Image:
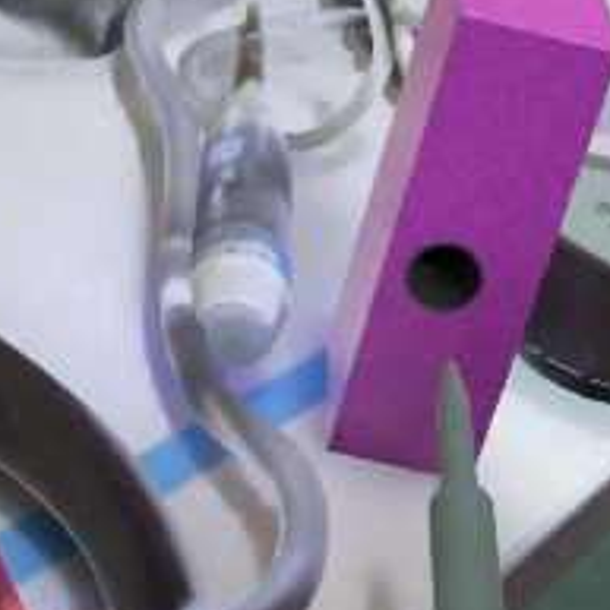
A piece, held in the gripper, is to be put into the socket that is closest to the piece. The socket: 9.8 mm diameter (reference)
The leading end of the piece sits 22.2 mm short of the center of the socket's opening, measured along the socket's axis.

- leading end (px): (450, 364)
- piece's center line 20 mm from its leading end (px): (457, 467)
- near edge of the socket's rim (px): (441, 245)
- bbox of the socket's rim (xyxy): [408, 246, 480, 308]
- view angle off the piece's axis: 36 degrees
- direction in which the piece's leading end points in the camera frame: [0.02, -0.50, 0.87]
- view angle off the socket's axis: 29 degrees
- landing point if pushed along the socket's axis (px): (442, 277)
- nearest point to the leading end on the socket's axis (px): (452, 364)
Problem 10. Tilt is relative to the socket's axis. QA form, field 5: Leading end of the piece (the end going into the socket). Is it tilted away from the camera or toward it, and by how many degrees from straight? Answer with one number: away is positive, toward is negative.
-4°
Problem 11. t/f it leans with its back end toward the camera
false
